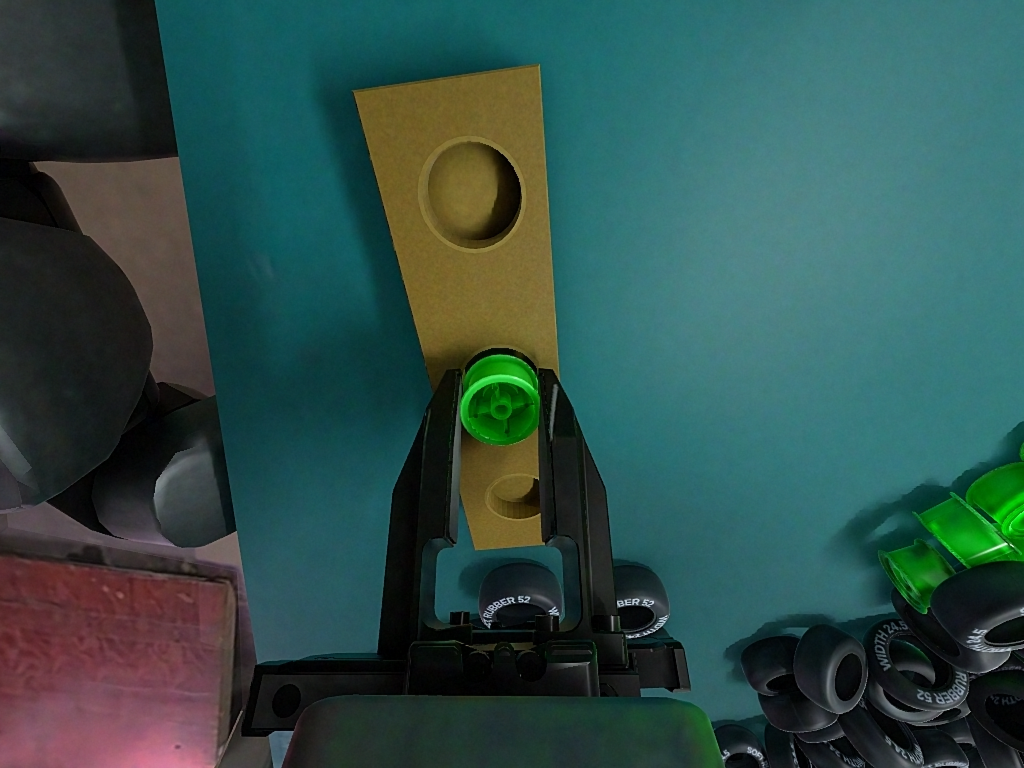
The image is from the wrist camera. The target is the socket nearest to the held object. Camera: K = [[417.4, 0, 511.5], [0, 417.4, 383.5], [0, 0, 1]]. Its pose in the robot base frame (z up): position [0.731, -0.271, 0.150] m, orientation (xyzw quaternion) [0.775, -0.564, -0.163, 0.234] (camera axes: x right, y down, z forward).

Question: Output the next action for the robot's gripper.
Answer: Swing the held object's rear end 5 degrees away from the camera, pivoting on its leading end. Move the held object 1.9 mm towards the camera. Then push it straight in.
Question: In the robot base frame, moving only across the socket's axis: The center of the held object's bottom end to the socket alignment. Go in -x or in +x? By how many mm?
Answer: +x, 1.8 mm
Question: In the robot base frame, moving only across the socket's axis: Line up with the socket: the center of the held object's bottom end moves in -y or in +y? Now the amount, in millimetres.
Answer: +y, 0.6 mm
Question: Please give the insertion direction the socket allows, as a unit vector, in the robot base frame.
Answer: [0.00, 0.00, -1.00]
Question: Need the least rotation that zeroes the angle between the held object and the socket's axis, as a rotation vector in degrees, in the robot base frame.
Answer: [0, -5, 0]
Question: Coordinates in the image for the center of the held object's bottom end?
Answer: (500, 388)
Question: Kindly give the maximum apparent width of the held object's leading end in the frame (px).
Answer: 75 px
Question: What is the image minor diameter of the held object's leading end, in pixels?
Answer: 66 px
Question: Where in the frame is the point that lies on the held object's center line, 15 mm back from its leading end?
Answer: (501, 410)
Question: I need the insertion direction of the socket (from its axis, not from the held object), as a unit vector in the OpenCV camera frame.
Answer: [-0.01, -0.55, 0.84]
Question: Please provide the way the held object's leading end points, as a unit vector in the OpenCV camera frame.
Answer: [-0.03, -0.47, 0.88]
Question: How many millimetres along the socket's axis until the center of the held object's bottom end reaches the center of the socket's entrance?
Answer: 1.4 mm
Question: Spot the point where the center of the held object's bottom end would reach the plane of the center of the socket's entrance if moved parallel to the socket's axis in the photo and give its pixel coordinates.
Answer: (500, 386)
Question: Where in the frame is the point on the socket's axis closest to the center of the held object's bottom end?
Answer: (500, 383)
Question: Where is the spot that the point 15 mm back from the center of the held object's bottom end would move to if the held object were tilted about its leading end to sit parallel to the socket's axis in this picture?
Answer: (500, 414)
